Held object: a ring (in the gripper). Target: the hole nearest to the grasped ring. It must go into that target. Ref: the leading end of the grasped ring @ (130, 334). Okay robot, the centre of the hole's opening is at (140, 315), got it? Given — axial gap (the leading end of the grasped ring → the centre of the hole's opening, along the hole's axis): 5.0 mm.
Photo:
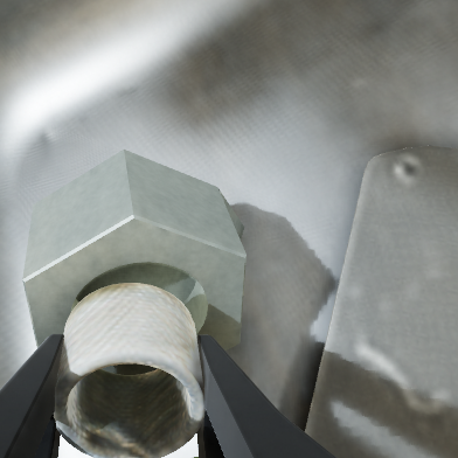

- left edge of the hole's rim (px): (70, 325)
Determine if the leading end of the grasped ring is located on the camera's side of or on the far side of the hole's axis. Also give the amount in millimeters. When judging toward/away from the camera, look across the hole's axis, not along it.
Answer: 0 mm
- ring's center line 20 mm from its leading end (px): (129, 411)
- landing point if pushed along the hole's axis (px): (128, 317)
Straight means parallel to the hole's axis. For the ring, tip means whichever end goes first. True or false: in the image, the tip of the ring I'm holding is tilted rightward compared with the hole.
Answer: True
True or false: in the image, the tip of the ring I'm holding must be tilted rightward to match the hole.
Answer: False
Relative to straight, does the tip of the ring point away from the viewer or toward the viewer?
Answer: away
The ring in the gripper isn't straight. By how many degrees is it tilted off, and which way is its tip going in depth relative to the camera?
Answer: 6°, tip away from the camera
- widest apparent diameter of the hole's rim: 138 px
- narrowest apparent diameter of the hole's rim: 98 px
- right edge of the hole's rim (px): (207, 305)
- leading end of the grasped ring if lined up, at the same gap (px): (142, 332)
